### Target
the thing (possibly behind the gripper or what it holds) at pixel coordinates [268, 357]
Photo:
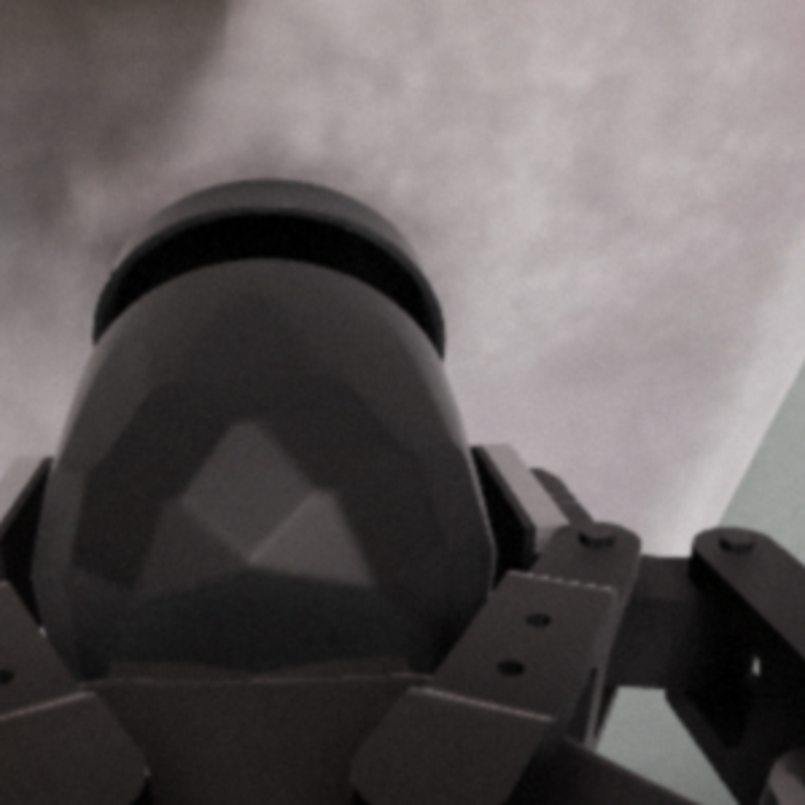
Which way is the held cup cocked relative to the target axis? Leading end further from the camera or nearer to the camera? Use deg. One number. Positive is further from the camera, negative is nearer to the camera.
15

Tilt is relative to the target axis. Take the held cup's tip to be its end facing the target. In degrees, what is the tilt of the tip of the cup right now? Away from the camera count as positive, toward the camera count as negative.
+15°

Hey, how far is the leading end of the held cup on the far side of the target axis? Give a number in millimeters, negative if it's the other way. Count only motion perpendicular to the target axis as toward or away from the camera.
-9.0

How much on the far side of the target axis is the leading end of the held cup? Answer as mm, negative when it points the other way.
-9.0

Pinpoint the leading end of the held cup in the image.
(264, 440)

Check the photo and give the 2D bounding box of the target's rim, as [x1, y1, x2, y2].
[101, 215, 435, 468]

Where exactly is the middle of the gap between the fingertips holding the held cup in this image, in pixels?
(264, 502)

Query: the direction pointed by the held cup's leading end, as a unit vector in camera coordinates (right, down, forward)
[0.00, -0.38, 0.92]

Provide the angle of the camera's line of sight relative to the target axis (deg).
42 degrees

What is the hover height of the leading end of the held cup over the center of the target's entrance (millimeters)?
34.8 mm

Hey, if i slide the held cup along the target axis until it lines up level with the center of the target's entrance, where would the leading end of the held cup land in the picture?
(268, 327)

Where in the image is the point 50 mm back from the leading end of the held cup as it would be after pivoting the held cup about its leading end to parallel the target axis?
(256, 667)

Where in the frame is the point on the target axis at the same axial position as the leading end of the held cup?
(264, 470)
